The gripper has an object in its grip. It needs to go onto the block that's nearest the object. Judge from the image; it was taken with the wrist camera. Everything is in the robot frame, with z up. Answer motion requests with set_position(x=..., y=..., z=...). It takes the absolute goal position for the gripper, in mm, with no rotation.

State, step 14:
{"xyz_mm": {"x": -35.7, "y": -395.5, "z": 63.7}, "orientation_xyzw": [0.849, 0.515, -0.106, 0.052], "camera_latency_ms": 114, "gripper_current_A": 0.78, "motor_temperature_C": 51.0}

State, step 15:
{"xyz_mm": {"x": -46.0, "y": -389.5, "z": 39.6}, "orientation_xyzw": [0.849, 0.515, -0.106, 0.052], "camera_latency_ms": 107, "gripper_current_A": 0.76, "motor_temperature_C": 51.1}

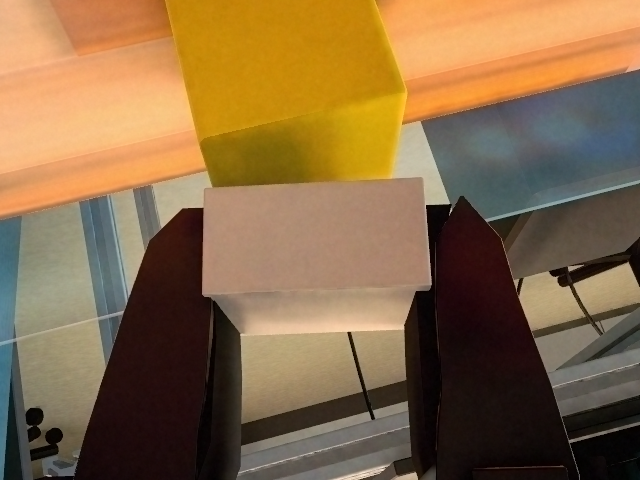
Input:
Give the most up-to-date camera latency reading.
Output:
107 ms

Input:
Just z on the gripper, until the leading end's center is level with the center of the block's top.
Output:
set_position(x=-46.0, y=-389.5, z=31.0)

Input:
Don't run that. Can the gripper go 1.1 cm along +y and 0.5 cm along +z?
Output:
set_position(x=-46.0, y=-378.5, z=44.6)

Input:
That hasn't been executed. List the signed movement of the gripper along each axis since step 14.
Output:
{"x": -10.3, "y": 6.0, "z": -24.1}
